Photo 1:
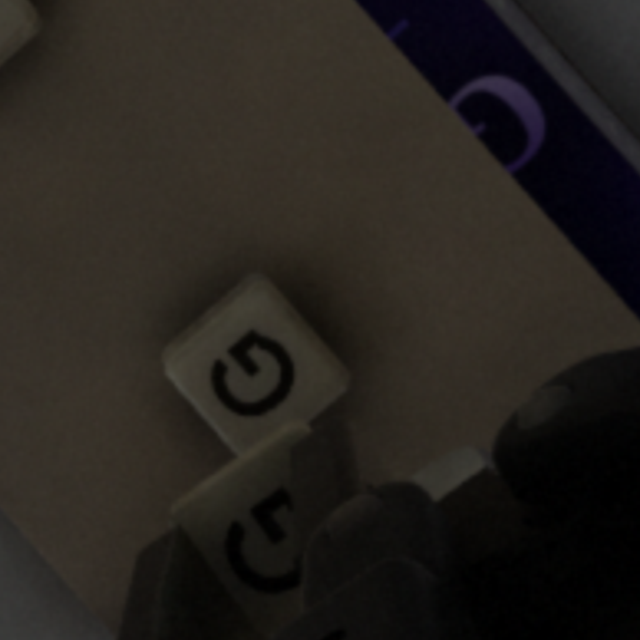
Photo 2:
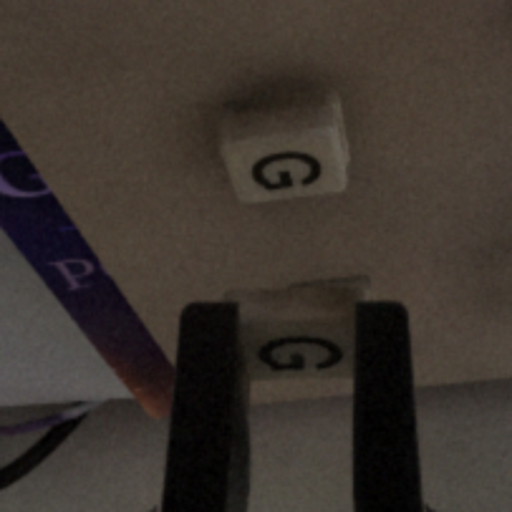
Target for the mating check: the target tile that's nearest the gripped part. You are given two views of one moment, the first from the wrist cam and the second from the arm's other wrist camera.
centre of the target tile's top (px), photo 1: (256, 378)
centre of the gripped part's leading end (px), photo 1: (280, 526)
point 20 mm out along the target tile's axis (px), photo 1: (245, 420)
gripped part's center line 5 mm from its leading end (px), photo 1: (281, 542)
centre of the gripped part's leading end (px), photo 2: (297, 320)
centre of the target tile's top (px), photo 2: (285, 169)
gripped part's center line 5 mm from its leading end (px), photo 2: (296, 353)
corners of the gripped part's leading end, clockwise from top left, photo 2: (220, 288), (366, 285), (365, 349), (236, 351)
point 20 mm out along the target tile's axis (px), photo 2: (291, 274)
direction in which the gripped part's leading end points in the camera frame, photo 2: [0.00, -0.82, 0.57]
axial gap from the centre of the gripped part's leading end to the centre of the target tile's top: 32.8 mm
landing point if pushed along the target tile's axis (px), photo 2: (285, 133)
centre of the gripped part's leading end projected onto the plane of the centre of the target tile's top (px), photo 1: (293, 438)

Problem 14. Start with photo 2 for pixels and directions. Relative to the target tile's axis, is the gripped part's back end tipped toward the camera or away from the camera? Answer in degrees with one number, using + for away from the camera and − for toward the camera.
-2

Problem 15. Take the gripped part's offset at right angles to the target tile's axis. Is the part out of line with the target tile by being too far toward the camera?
Yes

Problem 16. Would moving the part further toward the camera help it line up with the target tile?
No

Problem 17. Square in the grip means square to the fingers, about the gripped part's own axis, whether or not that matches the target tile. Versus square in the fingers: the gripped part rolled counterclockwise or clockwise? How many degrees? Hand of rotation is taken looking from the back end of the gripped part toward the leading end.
0°

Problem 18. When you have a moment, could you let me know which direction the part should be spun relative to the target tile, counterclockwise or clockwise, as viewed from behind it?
Counterclockwise

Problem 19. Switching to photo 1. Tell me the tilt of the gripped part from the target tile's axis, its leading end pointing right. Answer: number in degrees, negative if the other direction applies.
-4

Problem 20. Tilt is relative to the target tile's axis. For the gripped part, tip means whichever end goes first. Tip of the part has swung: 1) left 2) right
1

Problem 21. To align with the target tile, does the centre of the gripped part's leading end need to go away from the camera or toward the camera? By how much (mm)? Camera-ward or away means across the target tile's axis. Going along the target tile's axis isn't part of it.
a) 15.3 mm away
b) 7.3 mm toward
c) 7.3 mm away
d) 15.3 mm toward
b

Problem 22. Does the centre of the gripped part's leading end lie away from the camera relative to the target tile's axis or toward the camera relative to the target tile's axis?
away
